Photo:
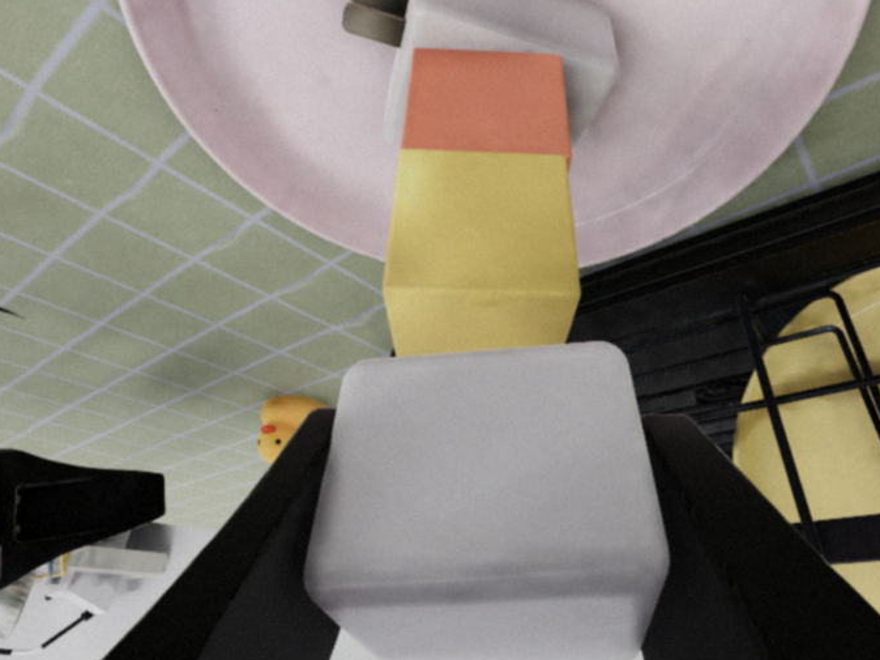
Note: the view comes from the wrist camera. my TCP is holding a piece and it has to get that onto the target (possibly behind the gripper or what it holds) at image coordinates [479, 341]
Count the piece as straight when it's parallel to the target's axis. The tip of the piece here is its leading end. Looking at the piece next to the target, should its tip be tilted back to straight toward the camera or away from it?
Its tip should be tilted back toward the camera.
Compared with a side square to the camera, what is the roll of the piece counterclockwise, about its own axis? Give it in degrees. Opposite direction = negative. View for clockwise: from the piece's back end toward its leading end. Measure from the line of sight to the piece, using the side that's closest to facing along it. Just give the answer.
5.2
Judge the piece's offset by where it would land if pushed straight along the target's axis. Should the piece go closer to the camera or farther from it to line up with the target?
Farther
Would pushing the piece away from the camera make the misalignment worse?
No
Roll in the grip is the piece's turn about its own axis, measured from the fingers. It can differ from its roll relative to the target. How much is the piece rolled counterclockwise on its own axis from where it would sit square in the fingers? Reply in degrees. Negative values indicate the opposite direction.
7.6
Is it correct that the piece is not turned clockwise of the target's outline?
Yes
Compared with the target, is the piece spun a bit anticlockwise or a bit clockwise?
anticlockwise
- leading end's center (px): (495, 417)
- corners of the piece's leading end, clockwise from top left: (345, 351), (620, 330), (607, 466), (405, 479)
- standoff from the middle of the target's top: 24 mm
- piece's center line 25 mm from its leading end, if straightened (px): (496, 628)
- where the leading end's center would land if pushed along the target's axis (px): (495, 275)
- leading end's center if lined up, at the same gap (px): (477, 464)
